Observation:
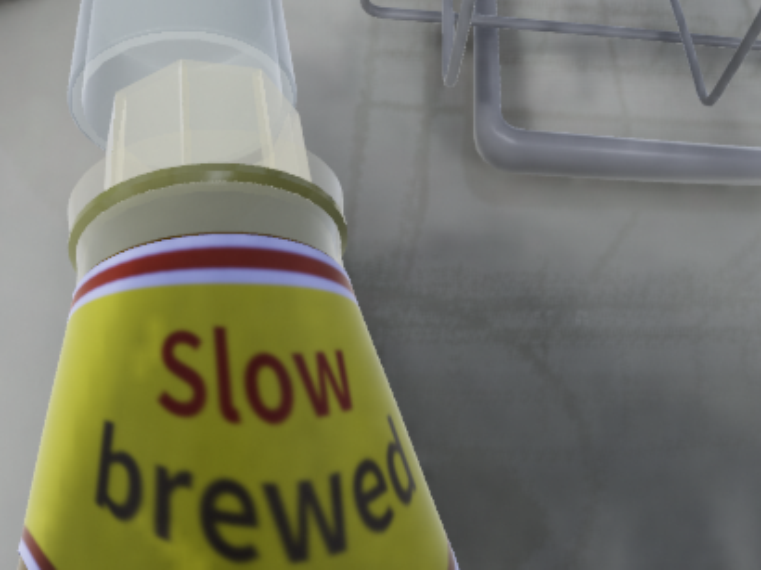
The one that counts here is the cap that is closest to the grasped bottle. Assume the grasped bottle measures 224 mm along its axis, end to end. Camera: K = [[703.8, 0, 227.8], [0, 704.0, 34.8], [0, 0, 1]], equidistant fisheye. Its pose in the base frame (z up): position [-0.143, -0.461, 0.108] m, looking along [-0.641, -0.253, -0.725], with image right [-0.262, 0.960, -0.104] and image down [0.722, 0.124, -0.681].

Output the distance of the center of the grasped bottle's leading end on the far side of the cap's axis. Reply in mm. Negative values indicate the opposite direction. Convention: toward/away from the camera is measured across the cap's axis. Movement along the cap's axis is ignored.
0.0

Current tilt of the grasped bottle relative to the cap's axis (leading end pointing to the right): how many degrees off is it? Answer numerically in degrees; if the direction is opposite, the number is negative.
-1

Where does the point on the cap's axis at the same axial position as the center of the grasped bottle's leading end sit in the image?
(182, 128)

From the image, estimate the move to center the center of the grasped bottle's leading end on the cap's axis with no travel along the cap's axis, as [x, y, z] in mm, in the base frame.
[0.8, -2.4, 0.4]

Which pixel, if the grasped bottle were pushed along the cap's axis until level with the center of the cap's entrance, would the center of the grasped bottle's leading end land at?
(200, 107)

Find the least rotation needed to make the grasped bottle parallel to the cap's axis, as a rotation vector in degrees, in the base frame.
[-2, 5, -2]

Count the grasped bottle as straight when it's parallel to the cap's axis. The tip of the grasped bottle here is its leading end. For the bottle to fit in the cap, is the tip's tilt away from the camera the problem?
Yes

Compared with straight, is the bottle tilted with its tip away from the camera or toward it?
It's tilted with its tip away from the camera.

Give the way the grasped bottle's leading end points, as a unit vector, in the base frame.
[-0.94, -0.34, -0.10]

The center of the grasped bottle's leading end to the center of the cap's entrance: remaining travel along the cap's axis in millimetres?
3.6 mm

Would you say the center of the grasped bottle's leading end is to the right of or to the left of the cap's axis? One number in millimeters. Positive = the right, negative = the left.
+2.6

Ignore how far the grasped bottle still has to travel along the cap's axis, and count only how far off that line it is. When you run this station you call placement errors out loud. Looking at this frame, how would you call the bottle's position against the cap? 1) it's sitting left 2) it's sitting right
2

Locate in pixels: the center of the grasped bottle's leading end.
(201, 128)

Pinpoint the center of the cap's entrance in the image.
(182, 107)

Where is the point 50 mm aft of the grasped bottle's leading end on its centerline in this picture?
(227, 507)
